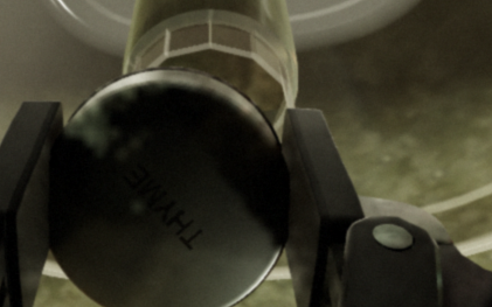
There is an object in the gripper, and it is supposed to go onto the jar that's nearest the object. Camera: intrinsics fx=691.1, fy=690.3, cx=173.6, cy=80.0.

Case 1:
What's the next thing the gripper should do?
Swing the object's tail end 25° further from the camera, pivoting on its leading end. Shift the object 8 mm to the right and 1 mm further from the camera. Then push it straight on.

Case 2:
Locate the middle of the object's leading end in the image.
(168, 182)

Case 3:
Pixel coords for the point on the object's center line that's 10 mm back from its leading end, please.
(166, 198)

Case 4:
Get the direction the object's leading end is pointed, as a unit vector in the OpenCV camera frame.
[0.04, -0.14, 0.99]

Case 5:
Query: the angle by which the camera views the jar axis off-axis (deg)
36°

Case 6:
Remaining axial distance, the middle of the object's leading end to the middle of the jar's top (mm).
23 mm

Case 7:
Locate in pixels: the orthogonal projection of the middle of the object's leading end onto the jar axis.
(208, 187)

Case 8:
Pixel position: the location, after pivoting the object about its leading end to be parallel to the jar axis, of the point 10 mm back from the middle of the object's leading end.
(165, 219)
